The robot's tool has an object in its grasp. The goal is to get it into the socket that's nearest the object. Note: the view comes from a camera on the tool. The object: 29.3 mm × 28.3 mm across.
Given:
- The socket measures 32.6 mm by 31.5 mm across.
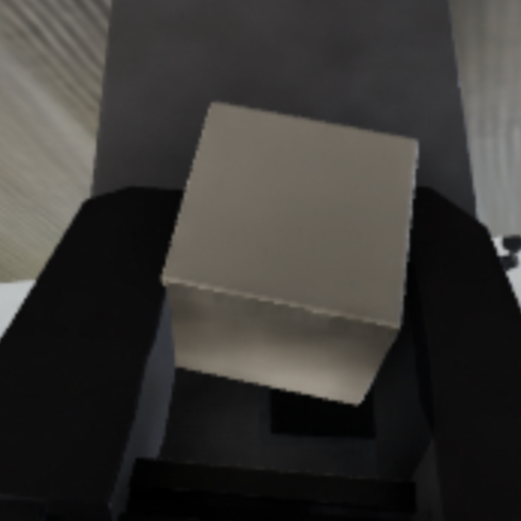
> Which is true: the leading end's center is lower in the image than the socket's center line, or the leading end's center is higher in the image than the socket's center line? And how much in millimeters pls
Higher, 3.5 mm
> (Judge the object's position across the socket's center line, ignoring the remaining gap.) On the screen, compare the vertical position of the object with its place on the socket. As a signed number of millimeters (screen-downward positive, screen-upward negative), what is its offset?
-3.5 mm
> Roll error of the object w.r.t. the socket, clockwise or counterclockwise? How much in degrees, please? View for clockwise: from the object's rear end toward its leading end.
Clockwise, 11 deg
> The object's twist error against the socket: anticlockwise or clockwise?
The twist error is clockwise.
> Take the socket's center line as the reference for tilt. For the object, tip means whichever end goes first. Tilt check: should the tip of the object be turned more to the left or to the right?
left
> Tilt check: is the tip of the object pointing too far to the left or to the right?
right
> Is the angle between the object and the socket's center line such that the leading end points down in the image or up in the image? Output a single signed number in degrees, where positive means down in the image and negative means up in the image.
+6
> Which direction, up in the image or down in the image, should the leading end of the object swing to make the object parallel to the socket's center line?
Up
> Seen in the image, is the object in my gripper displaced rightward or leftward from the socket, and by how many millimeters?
Leftward, 16.5 mm
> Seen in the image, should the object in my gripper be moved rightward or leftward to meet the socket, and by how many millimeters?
Rightward, 16.5 mm
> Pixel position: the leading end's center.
(278, 300)
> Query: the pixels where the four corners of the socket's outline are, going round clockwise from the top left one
(269, 245), (447, 258), (467, 443), (270, 434)
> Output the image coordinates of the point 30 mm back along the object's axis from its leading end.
(299, 205)
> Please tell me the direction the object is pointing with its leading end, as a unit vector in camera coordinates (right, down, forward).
[-0.04, 0.56, 0.83]
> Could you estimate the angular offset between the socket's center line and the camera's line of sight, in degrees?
23 deg
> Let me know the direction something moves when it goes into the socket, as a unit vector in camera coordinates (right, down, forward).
[-0.16, 0.47, 0.87]
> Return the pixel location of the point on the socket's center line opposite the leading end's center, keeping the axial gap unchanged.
(380, 326)
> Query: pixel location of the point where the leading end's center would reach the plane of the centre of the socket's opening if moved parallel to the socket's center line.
(268, 315)
